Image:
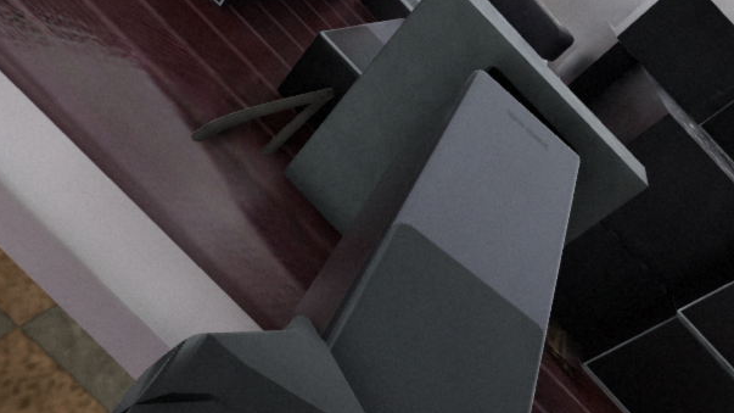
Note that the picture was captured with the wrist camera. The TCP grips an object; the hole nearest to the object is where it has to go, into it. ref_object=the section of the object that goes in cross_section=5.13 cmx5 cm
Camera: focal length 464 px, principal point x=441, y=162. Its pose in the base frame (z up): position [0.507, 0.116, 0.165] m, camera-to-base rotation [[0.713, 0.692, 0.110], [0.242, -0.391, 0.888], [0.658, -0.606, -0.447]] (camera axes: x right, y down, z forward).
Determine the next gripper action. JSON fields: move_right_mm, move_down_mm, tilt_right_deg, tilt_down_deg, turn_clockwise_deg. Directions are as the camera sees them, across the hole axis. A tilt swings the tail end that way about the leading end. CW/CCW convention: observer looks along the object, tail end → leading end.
{"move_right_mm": -1.9, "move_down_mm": 6.2, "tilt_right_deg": 2, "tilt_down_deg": -21, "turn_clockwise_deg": -1}
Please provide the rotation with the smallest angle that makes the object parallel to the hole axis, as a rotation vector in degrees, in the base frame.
[-17, 2, -14]
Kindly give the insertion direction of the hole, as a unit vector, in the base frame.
[0.12, 0.99, 0.00]
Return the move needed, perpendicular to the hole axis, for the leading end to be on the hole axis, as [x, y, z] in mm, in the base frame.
[3.0, -0.4, -5.8]
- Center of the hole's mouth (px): x=493, y=149
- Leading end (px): x=489, y=145
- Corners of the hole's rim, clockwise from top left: x=491, y=62, x=582, y=156, x=494, y=227, x=413, y=143
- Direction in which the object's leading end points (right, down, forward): [0.33, -0.63, 0.70]
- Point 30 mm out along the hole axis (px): x=474, y=172
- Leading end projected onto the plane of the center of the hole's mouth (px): x=497, y=136
